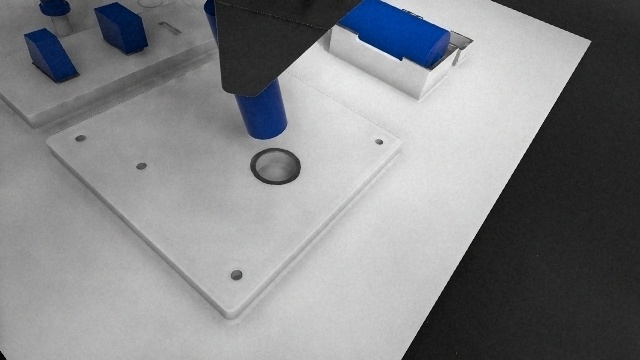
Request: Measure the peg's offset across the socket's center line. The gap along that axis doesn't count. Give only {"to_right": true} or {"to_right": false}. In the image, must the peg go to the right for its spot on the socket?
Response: {"to_right": true}
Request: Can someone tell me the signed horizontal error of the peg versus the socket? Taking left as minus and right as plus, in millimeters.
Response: -4 mm
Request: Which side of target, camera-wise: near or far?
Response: Far.
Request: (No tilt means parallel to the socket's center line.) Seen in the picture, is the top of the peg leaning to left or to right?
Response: left
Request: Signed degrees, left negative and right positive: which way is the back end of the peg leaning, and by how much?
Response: -13°
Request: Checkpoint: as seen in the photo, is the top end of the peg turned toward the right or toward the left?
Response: left
